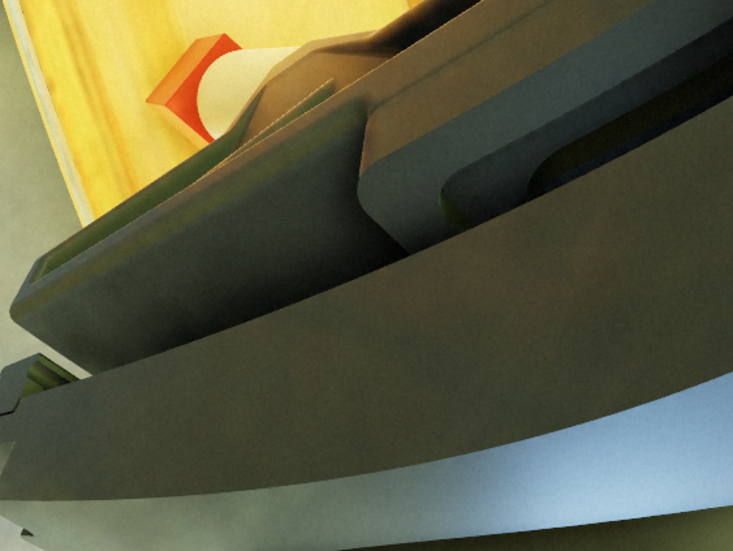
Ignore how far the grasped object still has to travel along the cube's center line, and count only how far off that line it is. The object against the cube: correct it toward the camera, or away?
toward the camera
